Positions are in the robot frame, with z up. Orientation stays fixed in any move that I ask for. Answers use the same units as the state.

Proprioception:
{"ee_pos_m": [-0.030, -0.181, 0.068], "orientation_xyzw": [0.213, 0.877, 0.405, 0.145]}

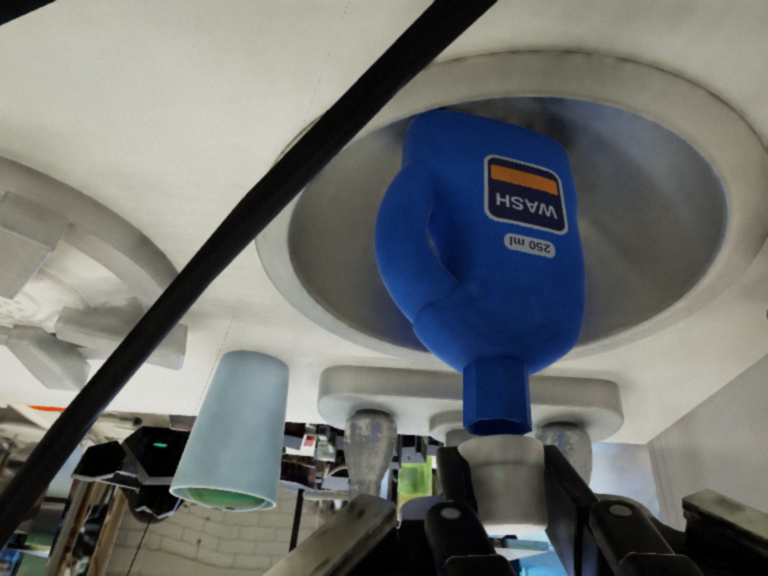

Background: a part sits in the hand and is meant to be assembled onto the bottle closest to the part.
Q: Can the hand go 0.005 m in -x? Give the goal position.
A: [-0.035, -0.181, 0.068]
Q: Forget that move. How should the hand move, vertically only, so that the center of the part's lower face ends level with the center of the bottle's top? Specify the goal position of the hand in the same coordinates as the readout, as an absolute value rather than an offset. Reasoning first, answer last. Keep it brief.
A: Now at [-0.030, -0.181, 0.068]
Move by [0.000, 0.000, -0.004]
x: -0.030 + 0.000 = -0.030
y: -0.181 + 0.000 = -0.181
z: 0.068 - 0.004 = 0.064
Answer: [-0.030, -0.181, 0.064]
